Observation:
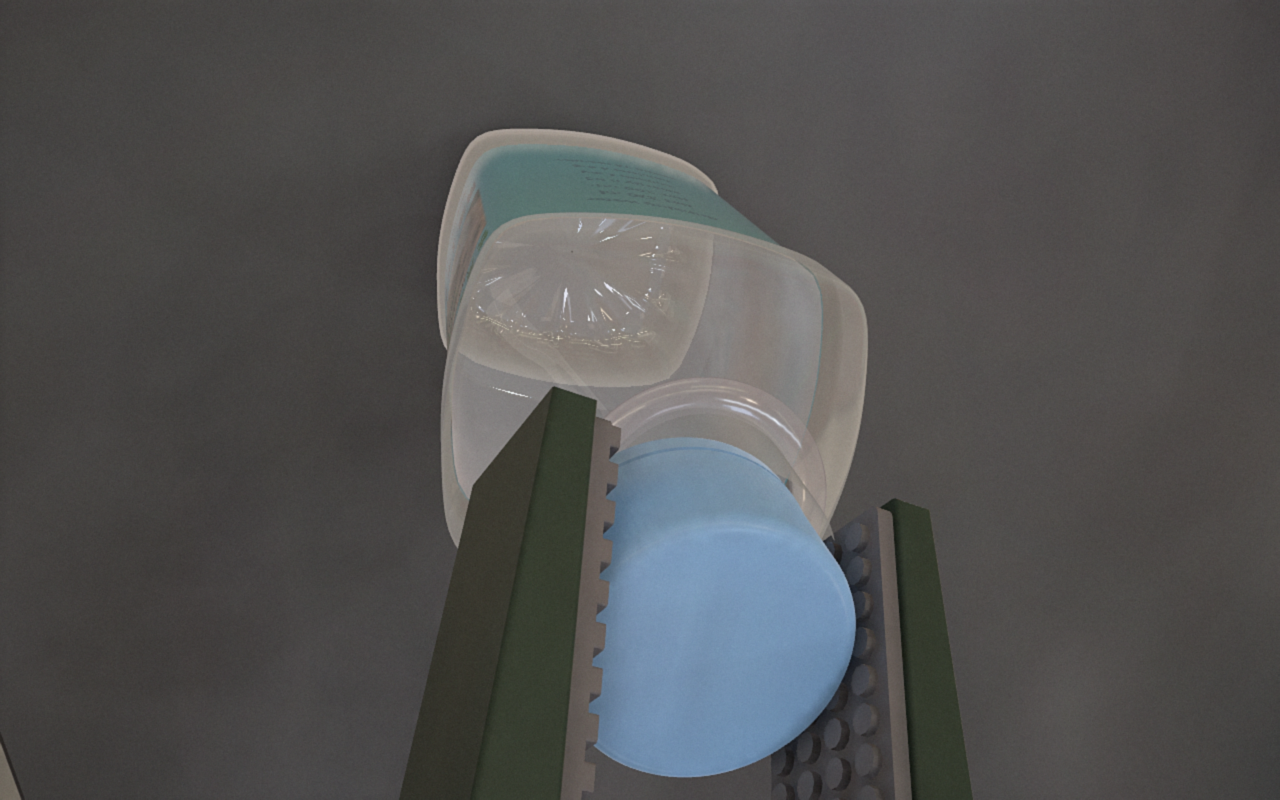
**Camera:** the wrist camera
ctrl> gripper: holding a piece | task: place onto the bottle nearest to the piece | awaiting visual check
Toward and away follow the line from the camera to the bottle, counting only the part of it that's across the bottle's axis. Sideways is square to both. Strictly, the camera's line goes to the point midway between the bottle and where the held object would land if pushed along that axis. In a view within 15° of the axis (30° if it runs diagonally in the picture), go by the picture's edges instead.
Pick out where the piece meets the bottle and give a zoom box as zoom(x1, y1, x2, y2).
zoom(320, 200, 920, 800)
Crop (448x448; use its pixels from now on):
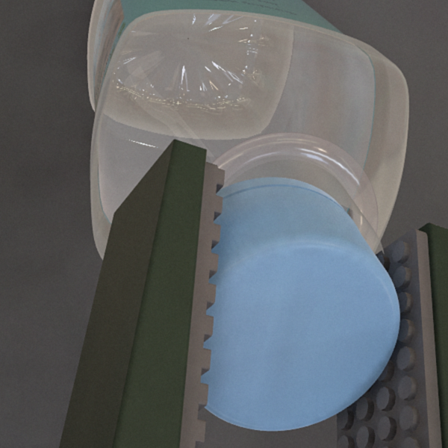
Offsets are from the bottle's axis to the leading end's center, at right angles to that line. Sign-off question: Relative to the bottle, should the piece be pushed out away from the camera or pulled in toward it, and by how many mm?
Out away from the camera, 3 mm
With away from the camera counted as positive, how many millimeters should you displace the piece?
3 mm
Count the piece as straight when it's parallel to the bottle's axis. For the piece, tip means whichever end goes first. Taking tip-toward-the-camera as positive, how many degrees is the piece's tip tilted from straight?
4 degrees
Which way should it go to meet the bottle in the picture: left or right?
Right
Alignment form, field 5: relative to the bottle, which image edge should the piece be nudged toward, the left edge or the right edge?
Right edge
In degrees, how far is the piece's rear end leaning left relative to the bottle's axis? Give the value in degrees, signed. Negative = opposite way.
-2
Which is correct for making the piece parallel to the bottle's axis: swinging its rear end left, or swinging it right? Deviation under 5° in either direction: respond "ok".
ok
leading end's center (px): [260, 270]
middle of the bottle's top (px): [282, 229]
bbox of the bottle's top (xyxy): [182, 135, 379, 316]
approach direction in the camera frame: [-0.16, -0.33, 0.93]
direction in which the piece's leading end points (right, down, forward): [-0.22, -0.38, 0.90]
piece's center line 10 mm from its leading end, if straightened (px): [273, 303]
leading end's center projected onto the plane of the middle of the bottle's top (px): [244, 230]
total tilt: 5°
